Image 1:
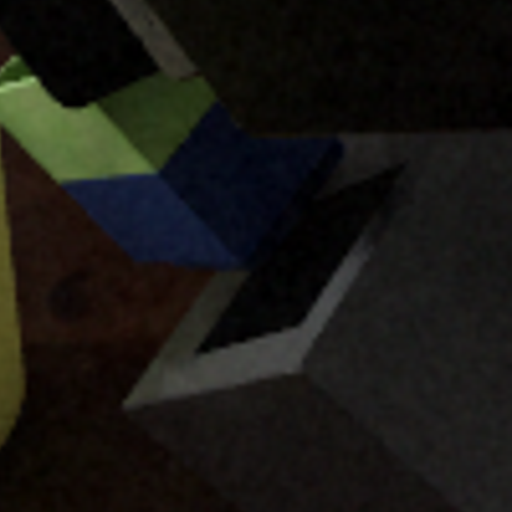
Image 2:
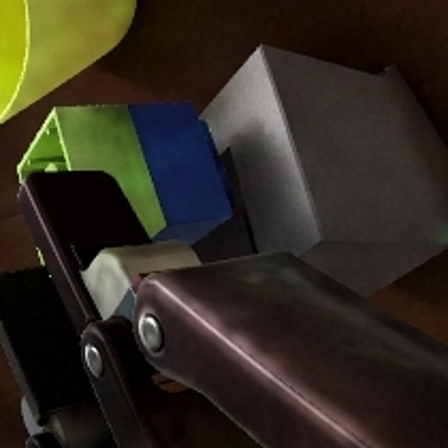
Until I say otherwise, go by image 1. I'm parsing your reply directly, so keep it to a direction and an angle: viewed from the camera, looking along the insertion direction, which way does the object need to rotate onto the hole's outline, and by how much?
counterclockwise 5°
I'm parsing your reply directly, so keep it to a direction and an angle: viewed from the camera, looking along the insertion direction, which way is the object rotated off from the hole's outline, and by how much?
clockwise 5°
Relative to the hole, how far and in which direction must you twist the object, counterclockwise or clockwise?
Twist it 5° counterclockwise.
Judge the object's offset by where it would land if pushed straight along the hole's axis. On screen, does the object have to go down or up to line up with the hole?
Down
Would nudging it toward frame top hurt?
Yes
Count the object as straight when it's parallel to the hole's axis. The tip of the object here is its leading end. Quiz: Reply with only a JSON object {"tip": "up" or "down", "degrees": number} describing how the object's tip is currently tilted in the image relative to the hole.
{"tip": "down", "degrees": 4}
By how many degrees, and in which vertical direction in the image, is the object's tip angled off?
4° down
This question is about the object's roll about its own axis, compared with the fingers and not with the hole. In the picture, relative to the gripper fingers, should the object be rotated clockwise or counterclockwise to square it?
It should be rotated counterclockwise.
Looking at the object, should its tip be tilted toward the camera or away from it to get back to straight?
toward
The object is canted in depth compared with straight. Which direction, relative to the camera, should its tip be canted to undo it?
Toward the camera
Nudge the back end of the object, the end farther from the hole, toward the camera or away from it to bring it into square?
Away from it
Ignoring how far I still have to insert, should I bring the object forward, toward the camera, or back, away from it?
I should bring it forward.
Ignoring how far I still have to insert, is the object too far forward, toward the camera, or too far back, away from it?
It's too far back.
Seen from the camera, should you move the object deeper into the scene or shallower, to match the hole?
Shallower
